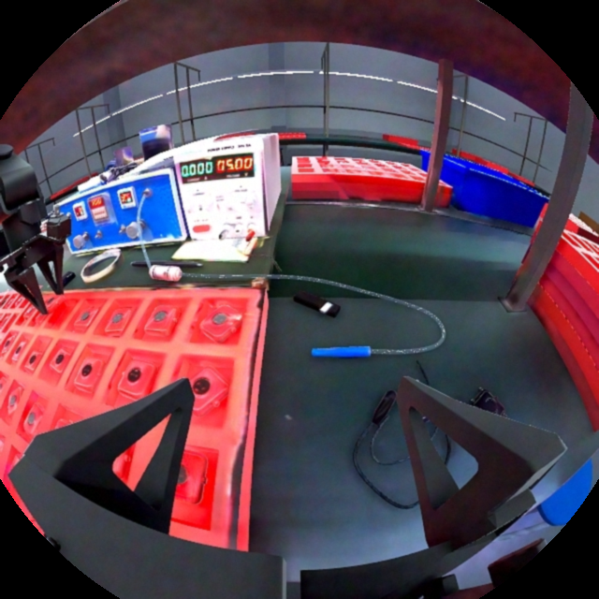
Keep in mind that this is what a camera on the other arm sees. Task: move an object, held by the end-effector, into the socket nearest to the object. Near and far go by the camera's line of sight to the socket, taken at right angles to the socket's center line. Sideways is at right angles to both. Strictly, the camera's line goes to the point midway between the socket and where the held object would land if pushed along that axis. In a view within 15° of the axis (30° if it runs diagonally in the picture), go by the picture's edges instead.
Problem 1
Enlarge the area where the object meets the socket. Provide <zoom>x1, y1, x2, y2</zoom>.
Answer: <zoom>10, 270, 110, 370</zoom>
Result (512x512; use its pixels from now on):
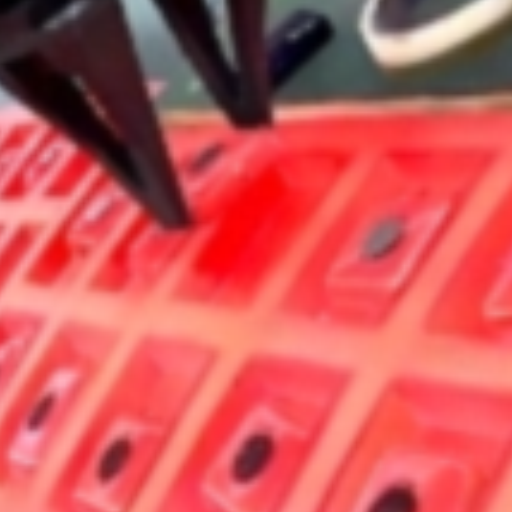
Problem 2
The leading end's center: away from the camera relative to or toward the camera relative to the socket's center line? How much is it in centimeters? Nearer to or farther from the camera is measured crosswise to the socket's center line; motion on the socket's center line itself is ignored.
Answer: Hard to tell from this view: somewhere between 0.00 cm and 1.60 cm away. I'd look again from closer, or from another side.
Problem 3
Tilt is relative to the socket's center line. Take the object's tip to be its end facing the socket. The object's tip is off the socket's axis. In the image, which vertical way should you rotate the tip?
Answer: Up
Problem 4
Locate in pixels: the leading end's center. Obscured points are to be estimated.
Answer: (220, 190)
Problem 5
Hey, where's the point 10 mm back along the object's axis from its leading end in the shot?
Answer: (205, 161)
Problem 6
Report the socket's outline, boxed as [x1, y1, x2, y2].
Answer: [168, 156, 347, 309]
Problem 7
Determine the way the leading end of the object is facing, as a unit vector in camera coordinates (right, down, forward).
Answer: [0.03, 0.83, 0.55]
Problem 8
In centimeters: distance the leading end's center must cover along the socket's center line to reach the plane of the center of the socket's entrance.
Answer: 1.54 cm
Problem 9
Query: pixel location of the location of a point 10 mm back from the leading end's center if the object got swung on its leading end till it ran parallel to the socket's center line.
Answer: (202, 164)
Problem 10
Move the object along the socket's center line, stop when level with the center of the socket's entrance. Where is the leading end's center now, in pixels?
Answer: (246, 227)
